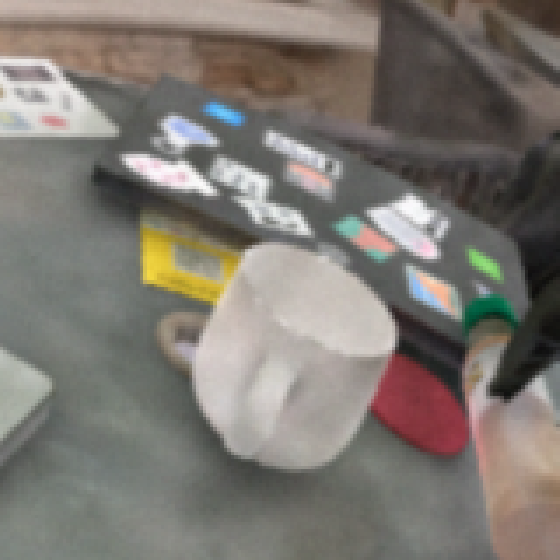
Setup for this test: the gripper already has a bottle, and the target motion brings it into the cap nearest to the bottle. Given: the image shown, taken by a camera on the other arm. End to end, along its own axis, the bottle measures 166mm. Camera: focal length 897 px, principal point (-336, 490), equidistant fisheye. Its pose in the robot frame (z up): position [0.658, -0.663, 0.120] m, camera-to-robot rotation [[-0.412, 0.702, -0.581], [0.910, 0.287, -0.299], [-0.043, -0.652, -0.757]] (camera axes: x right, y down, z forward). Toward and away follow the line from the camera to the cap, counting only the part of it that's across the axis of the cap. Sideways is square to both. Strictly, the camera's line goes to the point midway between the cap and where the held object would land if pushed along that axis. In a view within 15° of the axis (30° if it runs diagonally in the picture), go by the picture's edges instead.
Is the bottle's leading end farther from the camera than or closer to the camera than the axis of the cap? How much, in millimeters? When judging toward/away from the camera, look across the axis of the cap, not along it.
Can't tell exactly from this view: somewhere between 13.0 mm closer and 0.0 mm. A closer look or another angle would help.
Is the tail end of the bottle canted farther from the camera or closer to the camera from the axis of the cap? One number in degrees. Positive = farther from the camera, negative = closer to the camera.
-8
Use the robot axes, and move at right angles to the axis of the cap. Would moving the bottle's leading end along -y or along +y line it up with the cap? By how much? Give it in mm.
Unclear from this view: probably between 5.0 mm +y and 17.0 mm +y. I'd look again from closer, or from another side.
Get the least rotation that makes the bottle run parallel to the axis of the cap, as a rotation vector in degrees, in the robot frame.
[1, 6, 5]
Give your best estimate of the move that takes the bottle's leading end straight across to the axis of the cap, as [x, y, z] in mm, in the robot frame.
[-0.4, 6.6, -3.3]
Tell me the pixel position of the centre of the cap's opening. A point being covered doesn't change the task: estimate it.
(492, 335)
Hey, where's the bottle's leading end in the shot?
(491, 340)
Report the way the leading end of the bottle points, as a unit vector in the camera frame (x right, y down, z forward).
[0.48, -0.69, 0.54]
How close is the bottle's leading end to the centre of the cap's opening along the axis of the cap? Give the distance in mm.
Unclear from this far: about 0 to 61 mm. A closer look would help.
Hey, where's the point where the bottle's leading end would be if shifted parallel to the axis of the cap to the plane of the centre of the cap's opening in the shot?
(487, 328)
